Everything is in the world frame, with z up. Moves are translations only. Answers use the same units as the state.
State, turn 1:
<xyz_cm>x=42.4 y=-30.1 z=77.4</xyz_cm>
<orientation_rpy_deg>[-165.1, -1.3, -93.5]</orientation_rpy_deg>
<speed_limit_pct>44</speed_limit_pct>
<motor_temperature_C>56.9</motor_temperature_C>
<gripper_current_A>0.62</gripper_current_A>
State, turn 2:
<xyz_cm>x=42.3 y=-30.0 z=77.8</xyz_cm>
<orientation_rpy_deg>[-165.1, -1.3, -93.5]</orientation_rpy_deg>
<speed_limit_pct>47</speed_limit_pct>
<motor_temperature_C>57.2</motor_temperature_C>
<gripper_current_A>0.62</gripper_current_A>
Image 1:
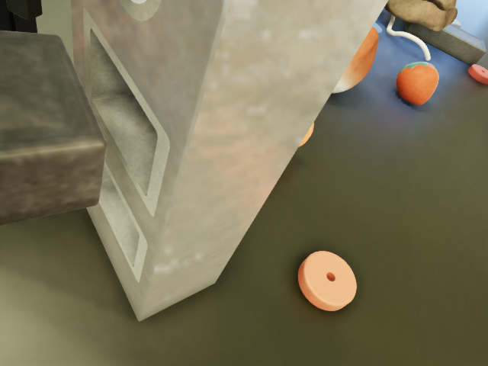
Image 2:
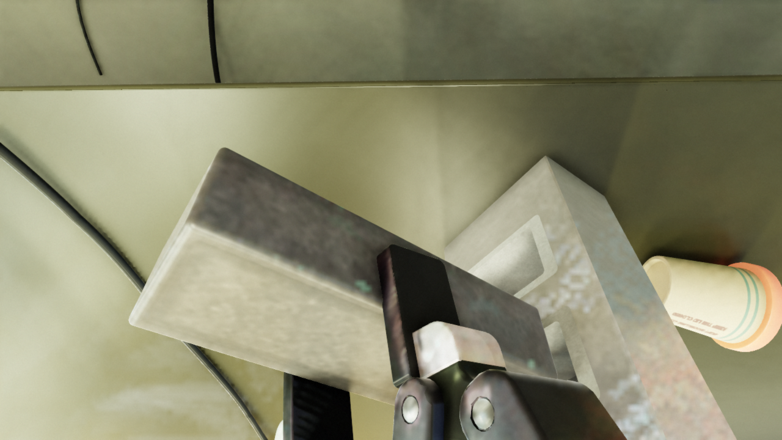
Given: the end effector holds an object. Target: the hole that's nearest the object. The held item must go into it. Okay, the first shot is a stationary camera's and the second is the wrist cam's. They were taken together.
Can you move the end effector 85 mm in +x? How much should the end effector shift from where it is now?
x=8.5 y=0.0 z=0.0
